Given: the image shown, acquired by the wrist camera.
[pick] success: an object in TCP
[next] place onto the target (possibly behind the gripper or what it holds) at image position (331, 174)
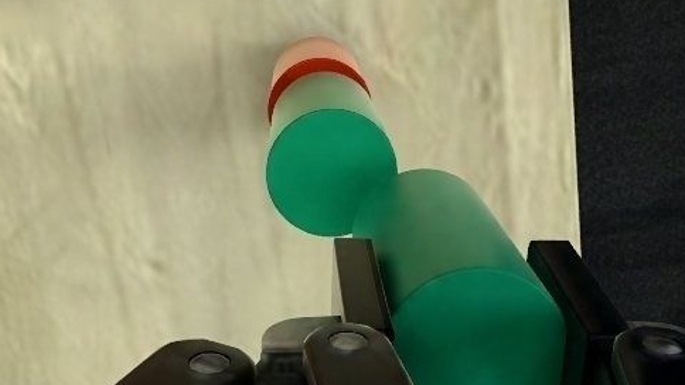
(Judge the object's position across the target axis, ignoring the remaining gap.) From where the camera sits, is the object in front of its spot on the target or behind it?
behind

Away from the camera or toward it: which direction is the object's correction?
Toward the camera.

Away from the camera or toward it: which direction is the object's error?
Away from the camera.

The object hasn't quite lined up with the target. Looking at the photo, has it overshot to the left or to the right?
It has overshot to the right.

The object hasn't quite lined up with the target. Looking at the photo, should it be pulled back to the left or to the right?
It should be pulled back to the left.

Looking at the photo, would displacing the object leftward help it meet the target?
Yes
